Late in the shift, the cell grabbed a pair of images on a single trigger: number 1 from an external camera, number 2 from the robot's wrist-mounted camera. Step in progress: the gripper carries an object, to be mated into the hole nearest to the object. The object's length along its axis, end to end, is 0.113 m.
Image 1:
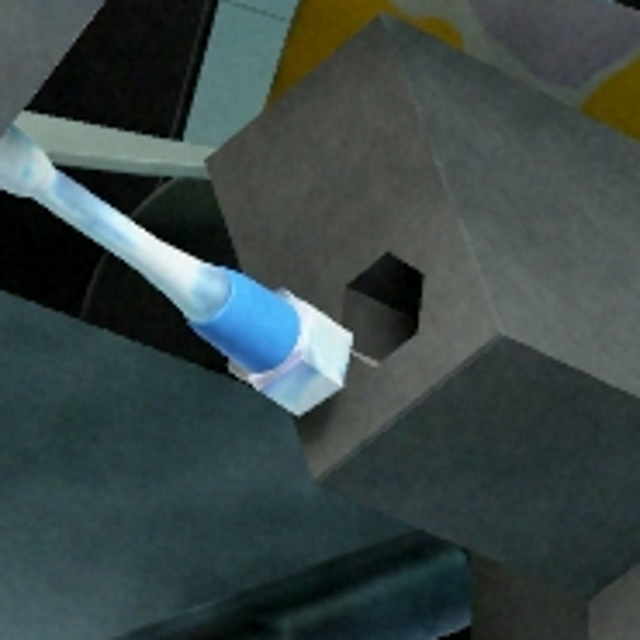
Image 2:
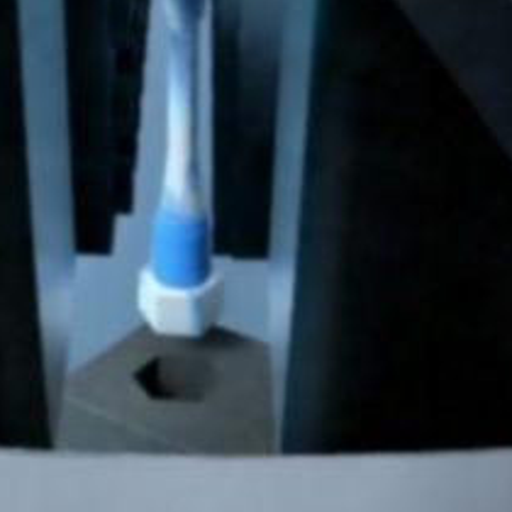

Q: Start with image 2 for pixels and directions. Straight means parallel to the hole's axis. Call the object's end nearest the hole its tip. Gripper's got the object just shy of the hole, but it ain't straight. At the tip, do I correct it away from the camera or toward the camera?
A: Toward
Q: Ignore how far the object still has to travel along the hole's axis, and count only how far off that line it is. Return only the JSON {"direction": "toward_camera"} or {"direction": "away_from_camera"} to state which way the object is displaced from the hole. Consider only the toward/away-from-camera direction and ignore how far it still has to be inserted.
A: {"direction": "away_from_camera"}
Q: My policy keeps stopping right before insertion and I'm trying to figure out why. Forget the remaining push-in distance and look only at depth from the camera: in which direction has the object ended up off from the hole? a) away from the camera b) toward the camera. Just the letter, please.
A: a
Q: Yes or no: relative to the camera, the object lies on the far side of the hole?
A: Yes
